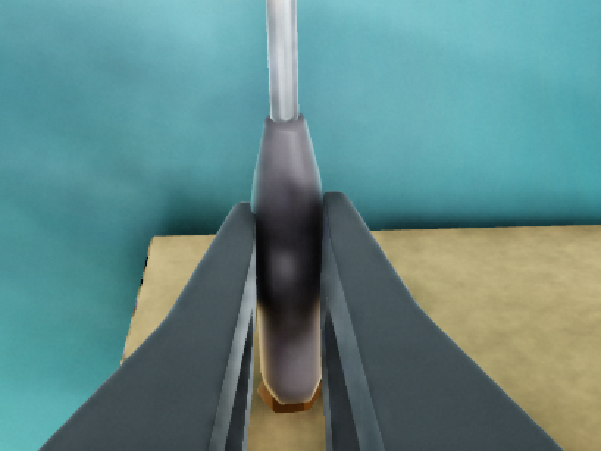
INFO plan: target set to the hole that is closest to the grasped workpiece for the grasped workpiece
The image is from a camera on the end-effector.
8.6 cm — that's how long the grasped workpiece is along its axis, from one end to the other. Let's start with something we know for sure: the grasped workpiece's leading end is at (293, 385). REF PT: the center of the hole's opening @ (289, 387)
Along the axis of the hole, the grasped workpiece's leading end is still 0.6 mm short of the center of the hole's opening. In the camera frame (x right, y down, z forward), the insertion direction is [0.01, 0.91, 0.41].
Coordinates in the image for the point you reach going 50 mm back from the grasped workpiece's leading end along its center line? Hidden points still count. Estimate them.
(285, 135)
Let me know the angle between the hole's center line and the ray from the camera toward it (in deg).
43°
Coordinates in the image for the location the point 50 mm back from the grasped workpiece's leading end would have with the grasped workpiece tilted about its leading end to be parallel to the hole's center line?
(288, 120)
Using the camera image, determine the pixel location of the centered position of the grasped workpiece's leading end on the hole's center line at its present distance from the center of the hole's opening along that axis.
(289, 385)
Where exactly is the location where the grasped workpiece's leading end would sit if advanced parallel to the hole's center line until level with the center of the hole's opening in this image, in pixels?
(293, 388)
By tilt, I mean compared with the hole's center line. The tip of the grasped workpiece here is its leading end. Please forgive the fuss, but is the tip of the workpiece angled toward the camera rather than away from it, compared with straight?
No
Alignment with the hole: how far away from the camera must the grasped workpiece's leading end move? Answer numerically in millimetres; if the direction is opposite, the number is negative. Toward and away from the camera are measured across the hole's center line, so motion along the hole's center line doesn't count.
0.1
